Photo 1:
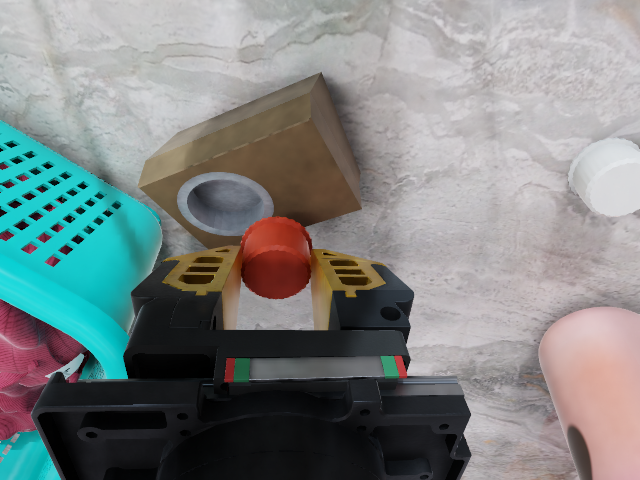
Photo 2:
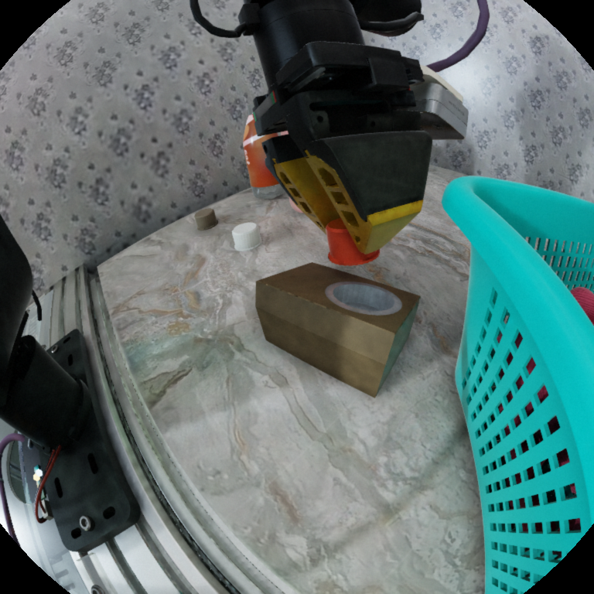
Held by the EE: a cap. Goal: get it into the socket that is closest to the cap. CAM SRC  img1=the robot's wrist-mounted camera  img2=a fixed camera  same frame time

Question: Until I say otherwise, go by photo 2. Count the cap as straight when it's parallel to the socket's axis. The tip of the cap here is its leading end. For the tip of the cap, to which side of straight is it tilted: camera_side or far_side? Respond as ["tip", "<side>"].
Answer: ["tip", "far_side"]

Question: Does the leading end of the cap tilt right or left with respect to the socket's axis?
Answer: Right

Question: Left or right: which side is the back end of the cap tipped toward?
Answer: Left

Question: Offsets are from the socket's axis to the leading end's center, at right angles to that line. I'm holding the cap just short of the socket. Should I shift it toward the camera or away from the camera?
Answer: I should shift it toward the camera.

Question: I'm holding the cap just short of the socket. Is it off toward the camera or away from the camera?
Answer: It's off away from the camera.
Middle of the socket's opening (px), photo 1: [226, 206]
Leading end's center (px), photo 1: [276, 246]
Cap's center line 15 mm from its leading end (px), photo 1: [276, 266]
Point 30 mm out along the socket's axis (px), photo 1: [219, 259]
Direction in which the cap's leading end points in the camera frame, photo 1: [-0.07, -0.57, 0.82]
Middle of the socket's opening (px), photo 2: [364, 296]
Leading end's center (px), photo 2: [354, 254]
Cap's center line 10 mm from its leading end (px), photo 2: [352, 239]
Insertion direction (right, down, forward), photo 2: [-0.08, 0.91, 0.41]
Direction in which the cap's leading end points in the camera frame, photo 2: [0.21, 0.84, 0.51]
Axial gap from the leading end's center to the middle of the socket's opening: 17 mm
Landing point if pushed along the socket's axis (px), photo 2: [350, 279]
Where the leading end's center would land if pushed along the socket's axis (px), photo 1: [277, 218]

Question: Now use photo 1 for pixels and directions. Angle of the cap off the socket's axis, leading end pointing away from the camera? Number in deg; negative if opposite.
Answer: 18

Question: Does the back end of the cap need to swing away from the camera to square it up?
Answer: Yes

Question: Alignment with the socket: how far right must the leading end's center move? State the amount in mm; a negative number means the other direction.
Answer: -25
